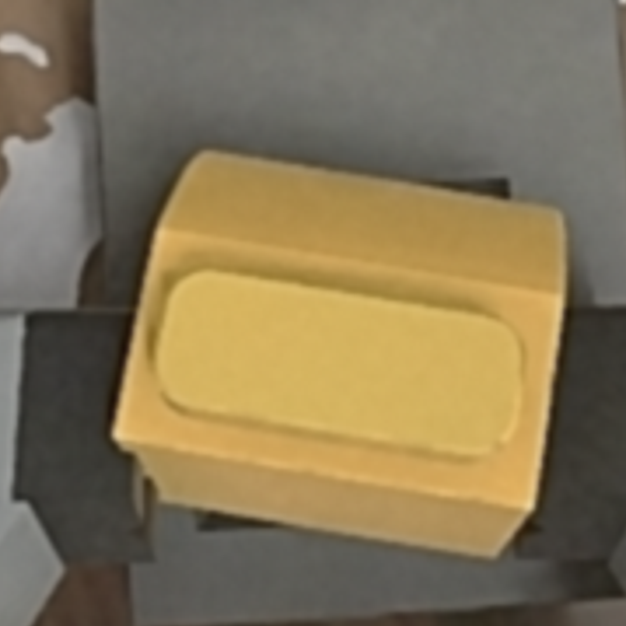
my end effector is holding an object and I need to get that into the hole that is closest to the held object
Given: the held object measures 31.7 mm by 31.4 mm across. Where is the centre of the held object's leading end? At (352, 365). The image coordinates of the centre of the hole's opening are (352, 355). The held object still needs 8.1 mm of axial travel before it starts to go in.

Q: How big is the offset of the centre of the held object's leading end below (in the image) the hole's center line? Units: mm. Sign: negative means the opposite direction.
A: 0.9

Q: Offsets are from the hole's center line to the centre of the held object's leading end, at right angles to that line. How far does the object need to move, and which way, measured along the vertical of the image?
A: 0.9 mm toward the top

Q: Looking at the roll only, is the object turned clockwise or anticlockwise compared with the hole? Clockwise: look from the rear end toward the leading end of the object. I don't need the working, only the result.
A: Clockwise

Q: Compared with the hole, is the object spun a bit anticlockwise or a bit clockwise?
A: clockwise
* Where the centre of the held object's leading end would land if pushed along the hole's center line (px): (351, 363)

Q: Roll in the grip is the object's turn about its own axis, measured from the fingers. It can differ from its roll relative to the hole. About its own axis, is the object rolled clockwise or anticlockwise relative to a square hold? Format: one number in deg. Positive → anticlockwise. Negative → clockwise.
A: -10.1

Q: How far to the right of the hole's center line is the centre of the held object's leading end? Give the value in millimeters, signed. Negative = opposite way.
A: 0.0
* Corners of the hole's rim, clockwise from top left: (173, 199), (508, 177), (530, 509), (195, 532)

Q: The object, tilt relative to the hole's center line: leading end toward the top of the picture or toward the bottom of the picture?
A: Down

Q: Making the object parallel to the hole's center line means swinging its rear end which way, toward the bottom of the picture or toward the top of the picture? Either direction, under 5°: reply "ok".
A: Down
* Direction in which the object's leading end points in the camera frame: [-0.03, 0.28, 0.96]
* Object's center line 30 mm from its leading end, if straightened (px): (355, 372)
